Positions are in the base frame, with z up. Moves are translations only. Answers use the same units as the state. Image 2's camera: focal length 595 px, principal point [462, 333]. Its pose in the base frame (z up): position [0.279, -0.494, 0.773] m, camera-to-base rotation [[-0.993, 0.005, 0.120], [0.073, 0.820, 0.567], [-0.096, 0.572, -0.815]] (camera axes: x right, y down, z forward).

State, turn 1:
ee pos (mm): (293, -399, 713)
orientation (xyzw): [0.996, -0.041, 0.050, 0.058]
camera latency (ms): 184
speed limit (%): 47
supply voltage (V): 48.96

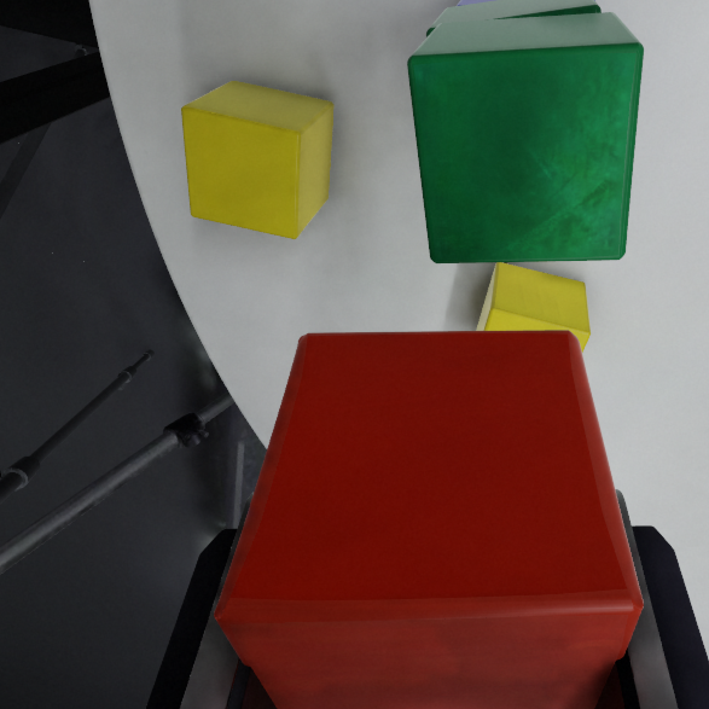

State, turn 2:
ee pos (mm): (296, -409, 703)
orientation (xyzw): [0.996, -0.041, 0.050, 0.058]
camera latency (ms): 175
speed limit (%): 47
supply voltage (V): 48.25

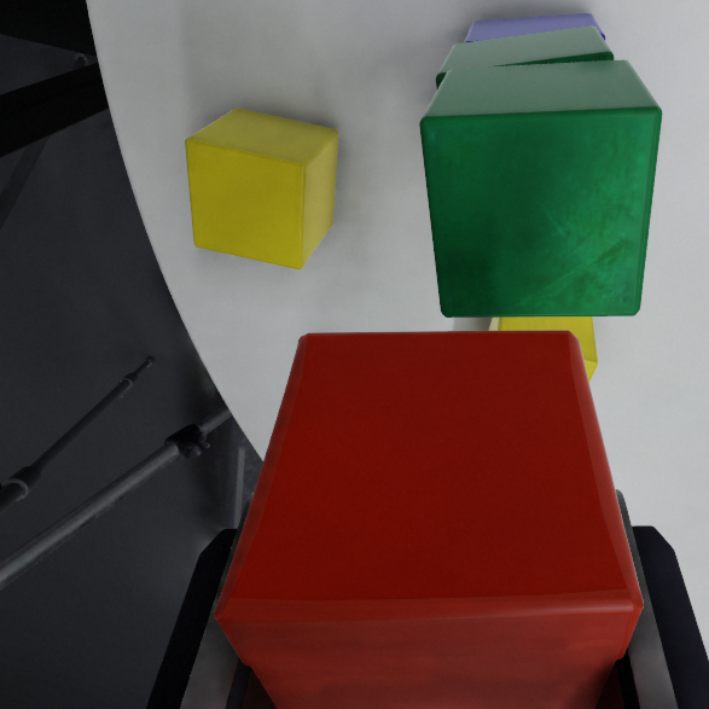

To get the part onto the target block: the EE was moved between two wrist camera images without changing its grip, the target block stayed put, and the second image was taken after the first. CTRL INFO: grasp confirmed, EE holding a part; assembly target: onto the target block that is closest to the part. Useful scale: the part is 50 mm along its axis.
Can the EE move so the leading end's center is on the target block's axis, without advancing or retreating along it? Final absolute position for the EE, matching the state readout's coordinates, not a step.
(276, -435, 703)

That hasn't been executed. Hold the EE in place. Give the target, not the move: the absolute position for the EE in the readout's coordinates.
(296, -409, 703)

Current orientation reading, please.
[0.996, -0.041, 0.050, 0.058]
